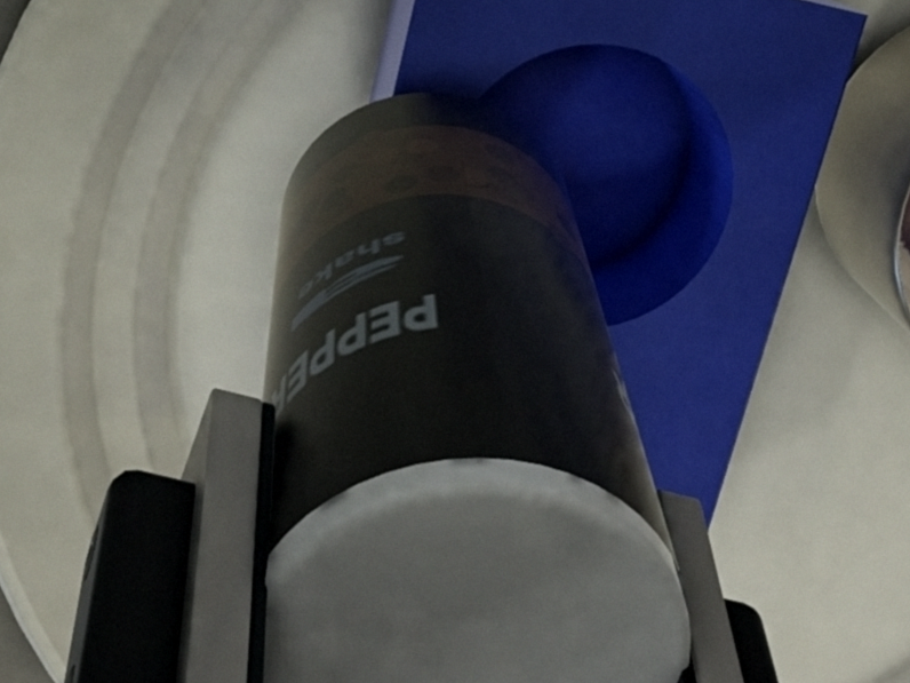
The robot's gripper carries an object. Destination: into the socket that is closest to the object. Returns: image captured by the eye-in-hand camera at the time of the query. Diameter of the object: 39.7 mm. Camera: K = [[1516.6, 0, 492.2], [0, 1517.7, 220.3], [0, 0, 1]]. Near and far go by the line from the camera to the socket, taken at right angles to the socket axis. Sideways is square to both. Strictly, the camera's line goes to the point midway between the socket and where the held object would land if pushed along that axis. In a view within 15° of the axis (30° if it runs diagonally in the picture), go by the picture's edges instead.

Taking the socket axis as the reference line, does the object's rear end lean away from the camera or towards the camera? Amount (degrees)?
away, 7 deg
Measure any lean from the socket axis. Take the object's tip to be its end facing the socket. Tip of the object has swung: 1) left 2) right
2
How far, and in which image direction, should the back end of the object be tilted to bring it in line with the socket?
7° to the right
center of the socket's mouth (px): x=589, y=190
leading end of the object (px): x=426, y=224
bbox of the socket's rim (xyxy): [442, 44, 733, 328]
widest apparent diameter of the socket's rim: 297 px
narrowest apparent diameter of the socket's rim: 278 px
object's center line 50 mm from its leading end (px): x=445, y=429
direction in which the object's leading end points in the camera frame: [-0.08, -0.44, 0.89]
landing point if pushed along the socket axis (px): x=422, y=213
